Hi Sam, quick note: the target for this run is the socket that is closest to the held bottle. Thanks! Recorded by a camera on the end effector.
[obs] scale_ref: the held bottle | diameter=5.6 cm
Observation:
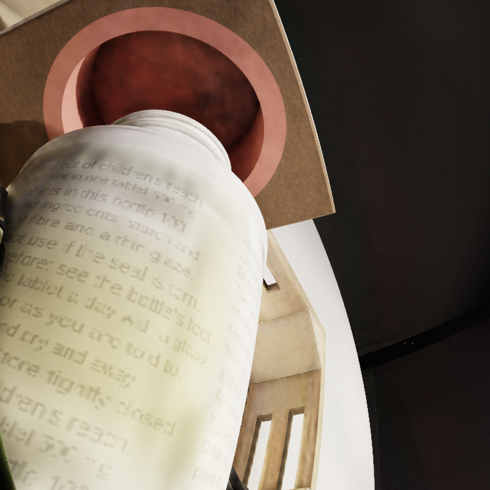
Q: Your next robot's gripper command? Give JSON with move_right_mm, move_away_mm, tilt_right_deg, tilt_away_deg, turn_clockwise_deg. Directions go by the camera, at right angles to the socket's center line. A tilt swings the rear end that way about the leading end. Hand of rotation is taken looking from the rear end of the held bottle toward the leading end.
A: {"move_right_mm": -4.6, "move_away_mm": -4.7, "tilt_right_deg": 2, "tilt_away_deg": -3, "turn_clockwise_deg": 0}
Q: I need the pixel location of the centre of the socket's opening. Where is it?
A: [158, 131]
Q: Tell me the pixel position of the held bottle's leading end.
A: [164, 166]
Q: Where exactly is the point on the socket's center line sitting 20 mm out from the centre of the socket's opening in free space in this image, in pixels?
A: [141, 174]
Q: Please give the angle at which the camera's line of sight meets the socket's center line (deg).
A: 32°
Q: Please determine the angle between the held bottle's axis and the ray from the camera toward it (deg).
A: 40°
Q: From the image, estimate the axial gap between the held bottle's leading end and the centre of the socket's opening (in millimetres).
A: 8 mm
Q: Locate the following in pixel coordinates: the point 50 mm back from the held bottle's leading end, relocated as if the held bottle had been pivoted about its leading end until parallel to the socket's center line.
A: [107, 327]
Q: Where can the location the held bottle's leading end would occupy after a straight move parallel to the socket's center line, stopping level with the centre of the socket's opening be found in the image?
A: [169, 150]
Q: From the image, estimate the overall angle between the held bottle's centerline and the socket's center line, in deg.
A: 4°
